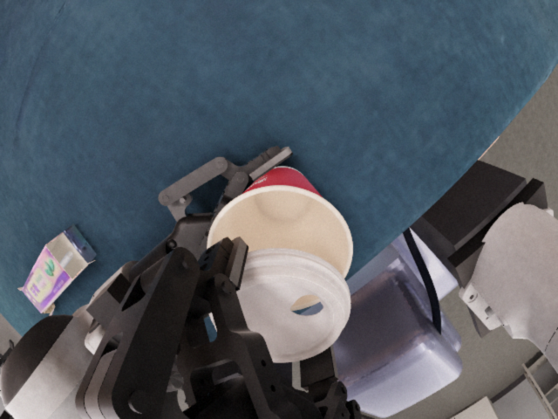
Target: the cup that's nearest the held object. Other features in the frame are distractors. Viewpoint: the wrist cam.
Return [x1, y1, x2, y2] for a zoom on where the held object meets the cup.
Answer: [130, 89, 460, 419]
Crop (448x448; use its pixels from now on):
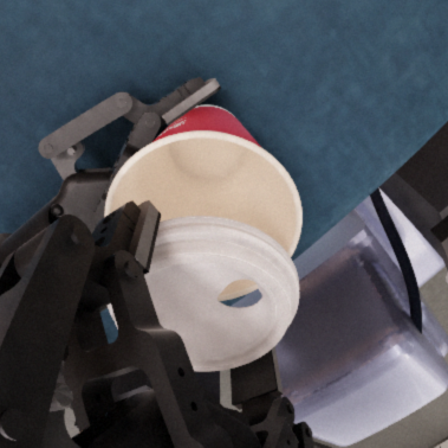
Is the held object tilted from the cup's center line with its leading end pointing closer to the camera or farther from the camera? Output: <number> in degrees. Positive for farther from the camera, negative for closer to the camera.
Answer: -1
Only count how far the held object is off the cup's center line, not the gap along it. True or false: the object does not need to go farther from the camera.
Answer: True
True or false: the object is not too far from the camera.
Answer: False
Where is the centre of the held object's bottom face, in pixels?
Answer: (201, 298)
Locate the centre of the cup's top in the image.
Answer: (202, 230)
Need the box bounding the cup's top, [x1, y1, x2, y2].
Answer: [105, 132, 301, 303]
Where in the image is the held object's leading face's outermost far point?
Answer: (199, 354)
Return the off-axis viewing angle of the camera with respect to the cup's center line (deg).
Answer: 32 degrees
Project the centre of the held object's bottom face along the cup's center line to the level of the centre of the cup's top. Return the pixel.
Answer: (202, 290)
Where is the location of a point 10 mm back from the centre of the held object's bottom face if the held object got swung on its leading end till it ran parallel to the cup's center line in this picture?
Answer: (201, 314)
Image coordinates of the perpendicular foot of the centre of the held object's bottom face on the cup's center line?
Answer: (202, 237)
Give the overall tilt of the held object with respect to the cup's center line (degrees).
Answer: 1 degree
